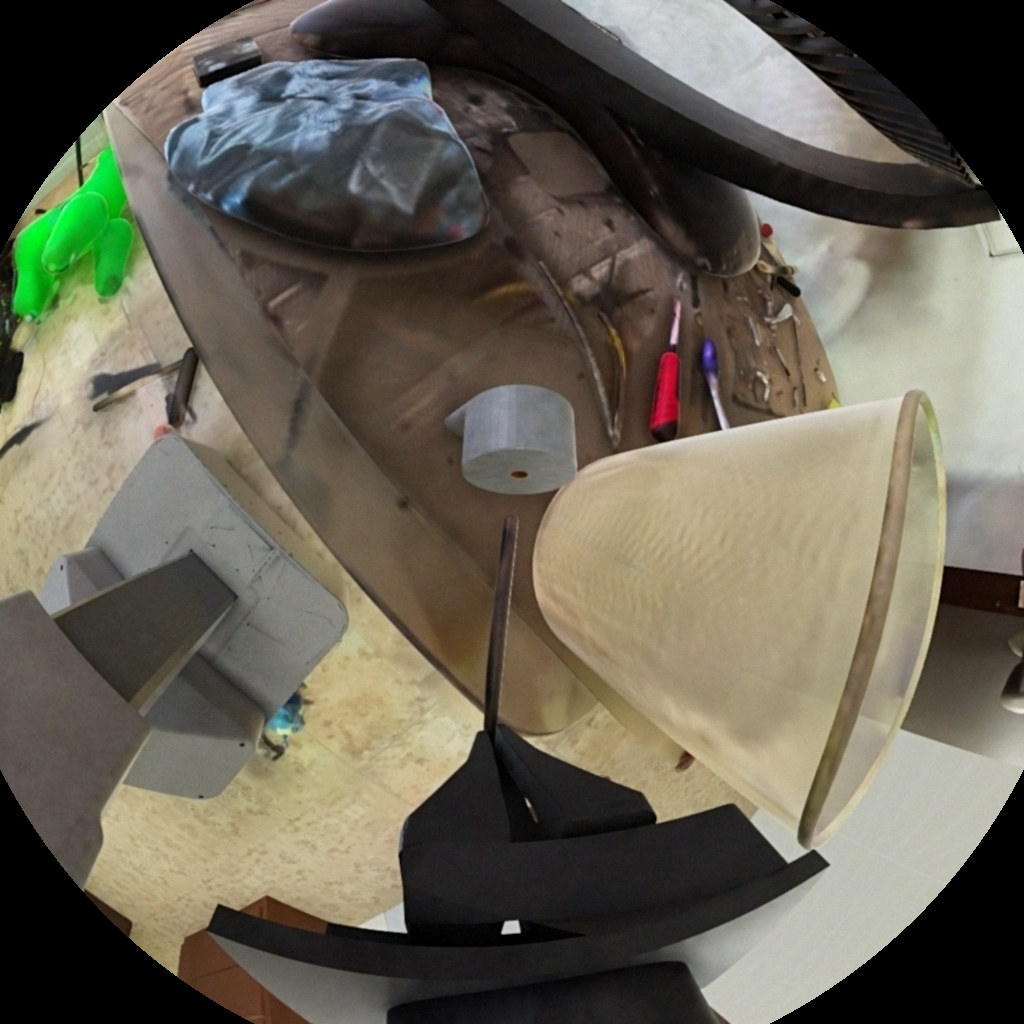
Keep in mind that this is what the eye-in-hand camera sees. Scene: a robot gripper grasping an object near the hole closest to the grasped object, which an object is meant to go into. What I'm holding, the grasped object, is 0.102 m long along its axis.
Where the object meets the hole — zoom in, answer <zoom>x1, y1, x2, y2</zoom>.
<zoom>430, 450, 610, 630</zoom>
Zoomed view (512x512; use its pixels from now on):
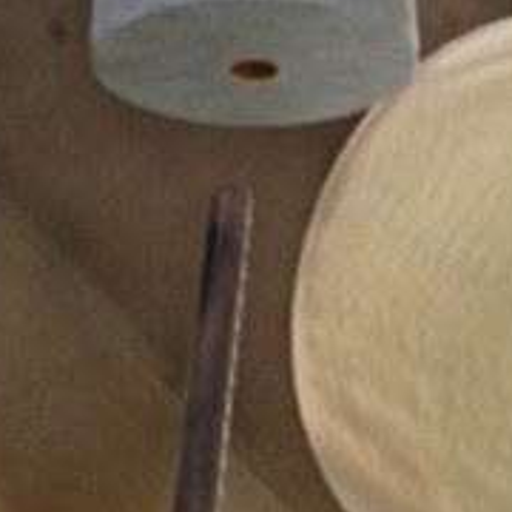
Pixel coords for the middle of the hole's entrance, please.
[253, 70]
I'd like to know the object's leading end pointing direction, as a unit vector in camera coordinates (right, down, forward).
[0.09, -0.99, 0.06]
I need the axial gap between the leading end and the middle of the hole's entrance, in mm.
15.2
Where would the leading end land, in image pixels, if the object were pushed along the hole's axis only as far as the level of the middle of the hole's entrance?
[234, 64]
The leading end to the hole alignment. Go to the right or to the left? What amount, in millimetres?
2.5 mm right
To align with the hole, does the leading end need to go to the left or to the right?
Right
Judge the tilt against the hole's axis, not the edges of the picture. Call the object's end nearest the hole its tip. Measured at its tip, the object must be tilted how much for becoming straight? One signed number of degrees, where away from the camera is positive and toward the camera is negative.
+14°
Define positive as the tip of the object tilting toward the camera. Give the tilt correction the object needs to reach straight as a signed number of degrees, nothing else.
-14
